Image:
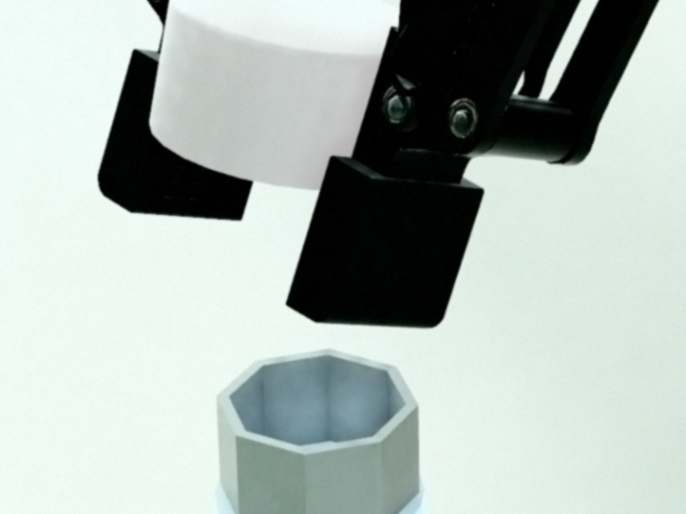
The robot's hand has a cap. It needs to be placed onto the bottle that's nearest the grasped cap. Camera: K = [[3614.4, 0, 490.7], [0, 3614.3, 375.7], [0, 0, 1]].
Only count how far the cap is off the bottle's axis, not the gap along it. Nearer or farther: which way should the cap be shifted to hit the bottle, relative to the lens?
Farther
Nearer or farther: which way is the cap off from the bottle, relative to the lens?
Nearer
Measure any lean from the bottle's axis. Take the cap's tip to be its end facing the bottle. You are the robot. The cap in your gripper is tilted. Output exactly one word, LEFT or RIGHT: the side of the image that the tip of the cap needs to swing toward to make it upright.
RIGHT
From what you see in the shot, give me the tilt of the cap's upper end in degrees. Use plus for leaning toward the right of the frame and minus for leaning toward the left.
11°
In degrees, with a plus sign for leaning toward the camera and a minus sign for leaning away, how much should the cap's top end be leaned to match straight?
+9°
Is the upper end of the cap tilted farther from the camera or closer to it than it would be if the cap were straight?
farther
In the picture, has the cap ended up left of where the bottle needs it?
Yes
